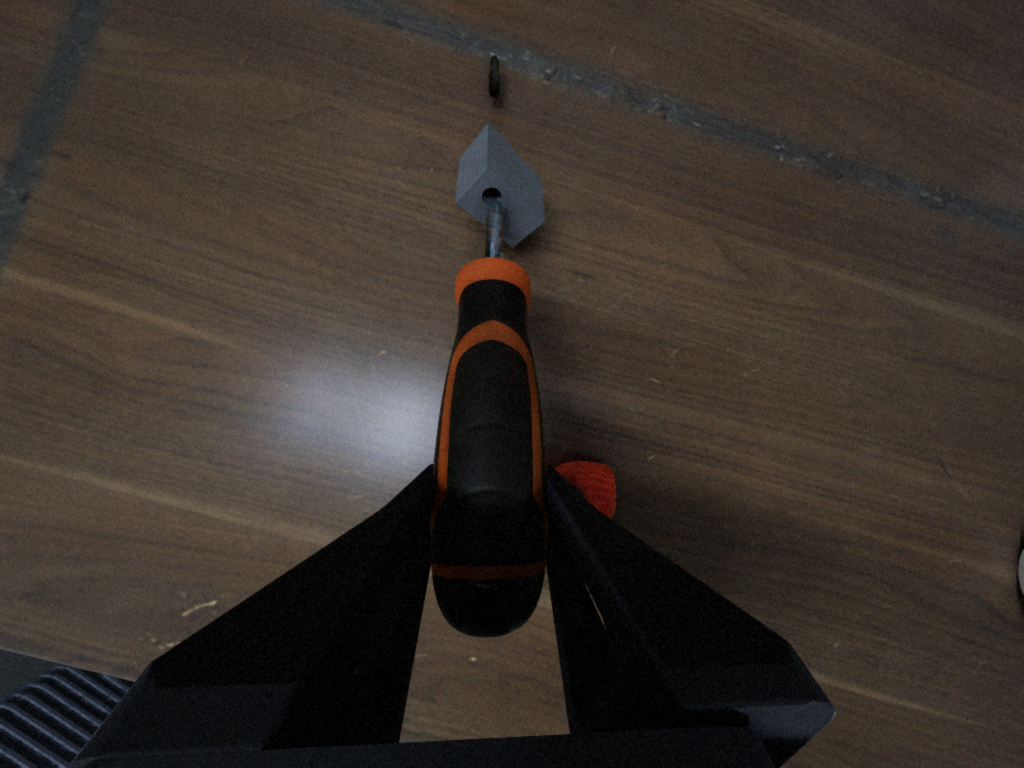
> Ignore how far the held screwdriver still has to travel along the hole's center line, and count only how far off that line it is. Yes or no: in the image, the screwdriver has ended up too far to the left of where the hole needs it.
No
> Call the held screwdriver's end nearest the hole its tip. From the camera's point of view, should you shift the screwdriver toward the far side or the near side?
The near side
